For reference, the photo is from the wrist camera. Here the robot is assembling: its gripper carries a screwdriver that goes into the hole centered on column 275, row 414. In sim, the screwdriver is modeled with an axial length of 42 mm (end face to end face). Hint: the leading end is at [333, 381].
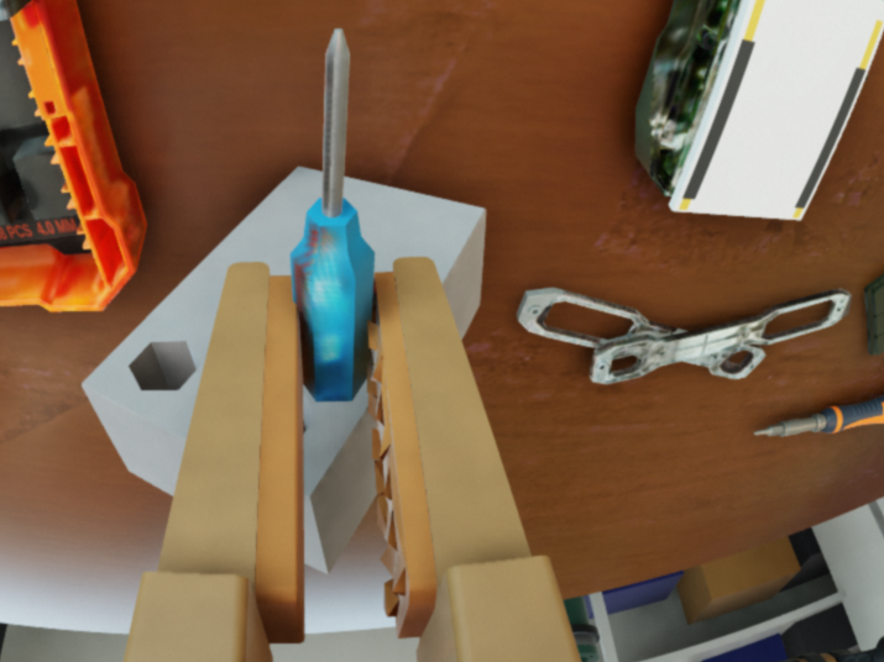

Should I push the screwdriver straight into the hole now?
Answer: Not yet. Tilt the screwdriver's back end 4° to the left and 4° away from the viewer, pivoting on its leading end. Move the screwdriver 7.9 mm to the left and 11.0 mm away from the viewer. Then push it straight in.
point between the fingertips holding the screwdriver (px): [331, 311]
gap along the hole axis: 18.4 mm
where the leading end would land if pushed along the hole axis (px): [345, 466]
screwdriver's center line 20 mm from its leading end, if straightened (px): [315, 244]
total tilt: 6°
